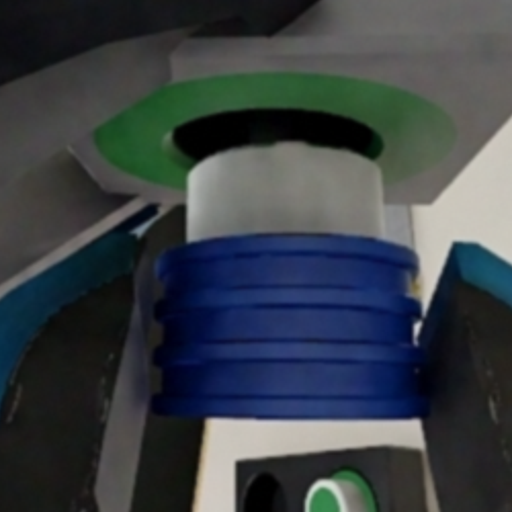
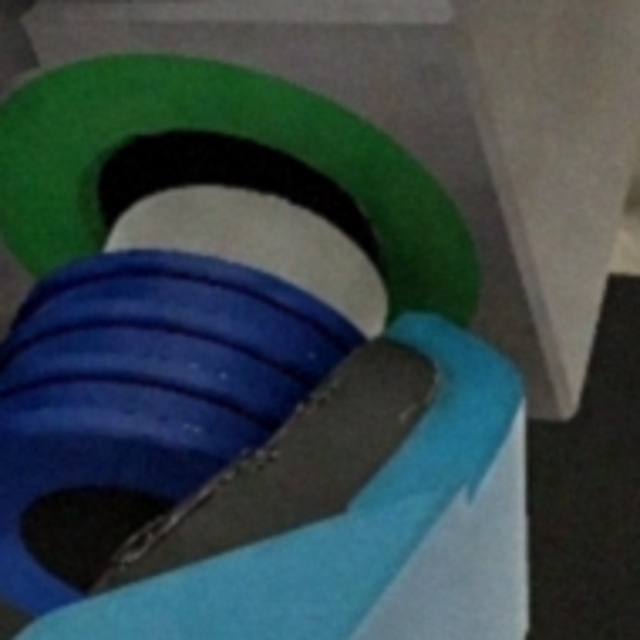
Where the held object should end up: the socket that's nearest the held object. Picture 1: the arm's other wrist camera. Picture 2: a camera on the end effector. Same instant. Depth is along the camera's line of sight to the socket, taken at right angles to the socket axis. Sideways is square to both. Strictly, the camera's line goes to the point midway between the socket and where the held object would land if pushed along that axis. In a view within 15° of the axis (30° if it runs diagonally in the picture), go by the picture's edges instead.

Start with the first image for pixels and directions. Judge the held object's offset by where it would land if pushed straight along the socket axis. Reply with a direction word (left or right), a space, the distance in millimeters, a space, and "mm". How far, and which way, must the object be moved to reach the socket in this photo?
left 2.2 mm

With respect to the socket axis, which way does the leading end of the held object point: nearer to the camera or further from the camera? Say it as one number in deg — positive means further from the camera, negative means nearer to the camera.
1

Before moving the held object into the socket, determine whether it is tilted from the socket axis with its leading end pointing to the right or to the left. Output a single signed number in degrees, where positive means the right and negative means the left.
-1

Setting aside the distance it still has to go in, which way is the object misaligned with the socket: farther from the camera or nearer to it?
Farther

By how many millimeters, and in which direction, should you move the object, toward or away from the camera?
3.2 mm toward the camera
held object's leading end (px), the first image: (282, 174)
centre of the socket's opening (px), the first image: (269, 150)
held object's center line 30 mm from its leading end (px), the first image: (286, 355)
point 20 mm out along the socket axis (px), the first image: (270, 269)
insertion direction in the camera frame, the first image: [0.02, -0.97, 0.23]
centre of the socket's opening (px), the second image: (234, 238)
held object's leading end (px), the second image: (252, 277)
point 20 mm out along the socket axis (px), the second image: (178, 370)
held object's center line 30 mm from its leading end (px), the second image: (169, 482)
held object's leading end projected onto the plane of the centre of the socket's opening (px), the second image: (260, 257)
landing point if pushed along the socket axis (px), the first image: (282, 156)

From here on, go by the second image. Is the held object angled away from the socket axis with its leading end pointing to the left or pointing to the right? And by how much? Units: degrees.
0°
